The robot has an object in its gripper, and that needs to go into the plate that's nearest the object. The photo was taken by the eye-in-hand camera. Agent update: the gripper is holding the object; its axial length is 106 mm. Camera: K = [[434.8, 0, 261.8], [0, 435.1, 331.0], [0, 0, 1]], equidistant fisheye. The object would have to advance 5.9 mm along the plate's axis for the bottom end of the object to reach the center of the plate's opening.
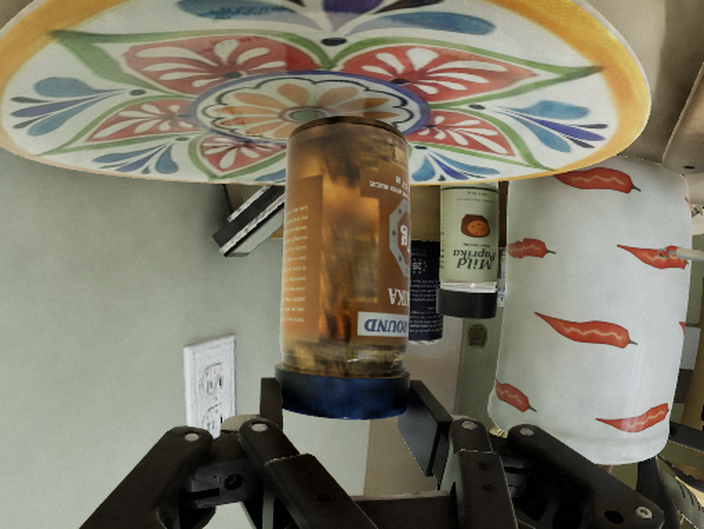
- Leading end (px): [347, 140]
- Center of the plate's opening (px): [310, 132]
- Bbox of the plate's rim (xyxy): [71, 17, 547, 172]
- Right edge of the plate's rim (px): [525, 148]
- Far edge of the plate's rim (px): [317, 172]
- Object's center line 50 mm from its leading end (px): [345, 259]
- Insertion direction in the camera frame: [0.01, -0.98, -0.18]
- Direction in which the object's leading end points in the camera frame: [0.05, -1.00, -0.03]
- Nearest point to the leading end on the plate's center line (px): [310, 145]
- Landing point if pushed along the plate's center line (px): [347, 127]
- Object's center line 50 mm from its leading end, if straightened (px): [347, 260]

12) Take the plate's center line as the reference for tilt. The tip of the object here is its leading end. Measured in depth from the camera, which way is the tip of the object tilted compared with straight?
Away from the camera

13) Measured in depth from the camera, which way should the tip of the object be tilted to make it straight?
Toward the camera

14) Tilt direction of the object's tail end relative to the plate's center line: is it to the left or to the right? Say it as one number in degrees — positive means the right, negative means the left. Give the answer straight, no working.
-1

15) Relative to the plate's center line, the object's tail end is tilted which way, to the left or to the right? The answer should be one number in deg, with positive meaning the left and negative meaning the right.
1

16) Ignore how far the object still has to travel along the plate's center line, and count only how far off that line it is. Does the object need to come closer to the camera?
No.

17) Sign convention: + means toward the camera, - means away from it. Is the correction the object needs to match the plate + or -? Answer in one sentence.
The correction is -.
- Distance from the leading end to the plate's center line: 18 mm
